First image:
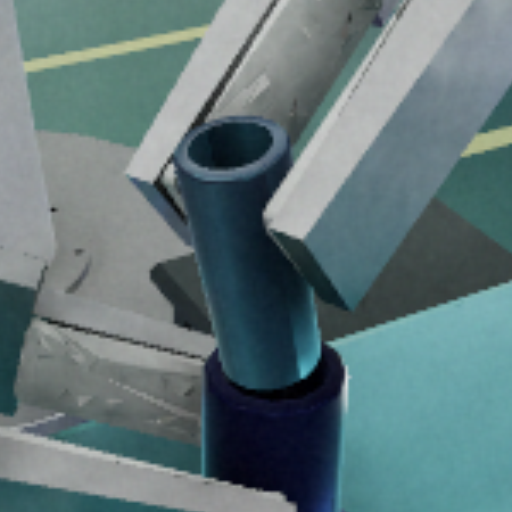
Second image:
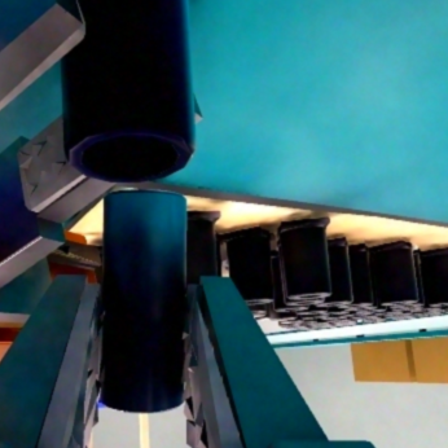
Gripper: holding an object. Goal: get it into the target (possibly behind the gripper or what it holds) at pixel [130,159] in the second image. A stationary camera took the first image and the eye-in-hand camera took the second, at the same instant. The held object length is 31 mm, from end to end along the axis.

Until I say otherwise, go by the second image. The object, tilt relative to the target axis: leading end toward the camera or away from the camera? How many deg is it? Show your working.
If it were straight, the object would be seen about 70° from end-on
It's seen about 80° from end-on
Its rear end leans 80 - 70 = 10° away from the camera, so its leading end points toward the camera
Answer: 10° toward
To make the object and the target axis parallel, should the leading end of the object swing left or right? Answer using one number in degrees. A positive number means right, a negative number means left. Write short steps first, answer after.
Leading end at (145, 196)
30 mm back along its center line: (142, 396)
If it were straight, that would be at (155, 401)
The difference has a component of 12.4 px left
At about 6.91 px/mm, that's 12.4 / 6.91 = 1.8 mm
Its rear end leans asin(1.8 / 30) = 3° that way, so its leading end points right
Answer: -3
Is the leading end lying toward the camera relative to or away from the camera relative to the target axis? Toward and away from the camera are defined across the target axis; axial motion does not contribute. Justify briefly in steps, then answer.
The second image: leading end at (145, 196), target at (130, 159)
The first image: leading end at (271, 357), target at (275, 366)
Let g be the gap along the axis, d the offset away from the second image's camera, and s the offset to the right in the second image
s ≈ 2.0 mm
In the second image it looks 5.4 mm out along the axis: 0.91 g + 0.41 d - 0.01 s = 5.4
In the first image it looks 1.1 mm out along the axis: 0.78 g - 0.49 d - 0.38 s = 1.1
Solving: g = 4.5 mm, d = 3.3 mm
Answer: Away
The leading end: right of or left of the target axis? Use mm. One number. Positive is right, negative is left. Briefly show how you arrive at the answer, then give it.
Leading end at (145, 196), target at (130, 159)
Gap along the axis ≈ 4.5 mm
Pushed straight in, it lands at (144, 168)
Its miss has a component of 13.3 px right
Scale that way ≈ 6.73 px/mm
Offset = 13.3 / 6.73 = 2.0 mm
Answer: 2.0
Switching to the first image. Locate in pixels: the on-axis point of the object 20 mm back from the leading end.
(246, 229)
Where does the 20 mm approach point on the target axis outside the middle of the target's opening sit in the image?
(277, 234)
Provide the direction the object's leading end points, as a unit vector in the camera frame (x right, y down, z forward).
[0.15, 0.69, 0.70]
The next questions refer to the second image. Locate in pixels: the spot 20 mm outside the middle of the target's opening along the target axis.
(136, 296)
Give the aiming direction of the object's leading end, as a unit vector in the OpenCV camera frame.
[0.01, -1.00, 0.00]
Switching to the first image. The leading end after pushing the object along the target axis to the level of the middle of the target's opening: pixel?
(270, 384)
